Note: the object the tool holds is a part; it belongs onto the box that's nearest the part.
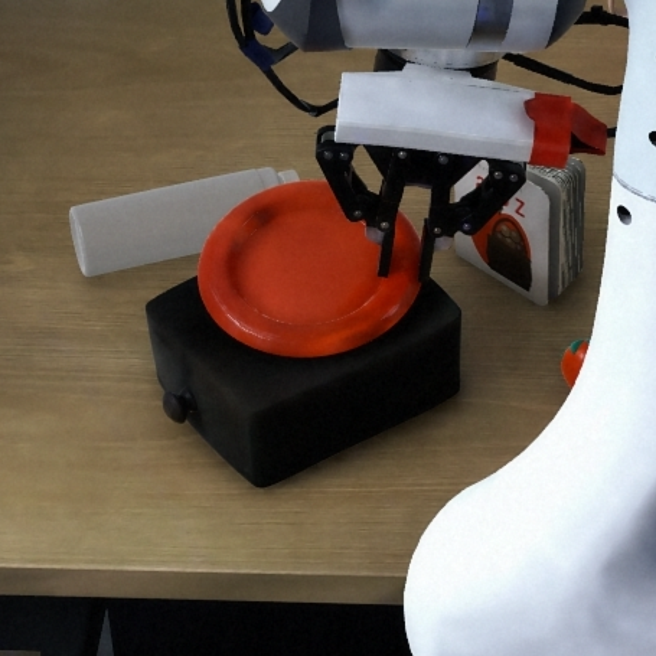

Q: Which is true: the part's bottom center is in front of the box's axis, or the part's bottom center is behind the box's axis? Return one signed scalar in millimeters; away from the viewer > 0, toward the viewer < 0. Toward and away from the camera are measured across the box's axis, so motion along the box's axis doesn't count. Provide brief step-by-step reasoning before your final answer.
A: Bottom at [311, 268], box at [303, 306]
Gap along the axis ≈ 17.4 mm
Pushed straight on, it lands at [312, 289]
Its miss has a component of 16.8 px away from the viewer
Scale that way ≈ 0.97 px/mm
Offset = 16.8 / 0.97 = 17.3 mm
Answer: 17.3
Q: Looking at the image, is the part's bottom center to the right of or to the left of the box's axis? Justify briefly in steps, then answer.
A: Bottom at [311, 268], box at [303, 306]
Gap along the axis ≈ 17.4 mm
Pushed straight on, it lands at [312, 289]
Its miss has a component of 9.5 px to the right
Scale that way ≈ 1.53 px/mm
Offset = 9.5 / 1.53 = 6.2 mm
Answer: Right
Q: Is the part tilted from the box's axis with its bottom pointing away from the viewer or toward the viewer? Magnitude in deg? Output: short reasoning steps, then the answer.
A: Bottom at [311, 268]
10 mm back along its center line: [309, 259]
If it were straight, that would be at [310, 256]
The difference has a component of 2.0 px toward the viewer
At about 0.95 px/mm, that's 2.0 / 0.95 = 2.1 mm
Its top leans asin(2.1 / 10) = 12° that way, so its bottom points away from the viewer
Answer: Away, 12°
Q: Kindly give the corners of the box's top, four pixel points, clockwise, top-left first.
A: [136, 299], [354, 206], [473, 314], [248, 416]
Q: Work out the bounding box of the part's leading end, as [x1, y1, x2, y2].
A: [198, 184, 423, 358]
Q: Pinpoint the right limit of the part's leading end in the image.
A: [424, 259]
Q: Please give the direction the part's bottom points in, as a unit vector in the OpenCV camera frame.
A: [0.07, 0.60, 0.80]
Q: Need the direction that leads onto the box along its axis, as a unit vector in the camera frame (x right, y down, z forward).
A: [0.04, 0.76, 0.65]
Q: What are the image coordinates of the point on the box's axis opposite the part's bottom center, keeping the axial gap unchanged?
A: [302, 286]
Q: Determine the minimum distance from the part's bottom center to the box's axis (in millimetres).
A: 18.5 mm
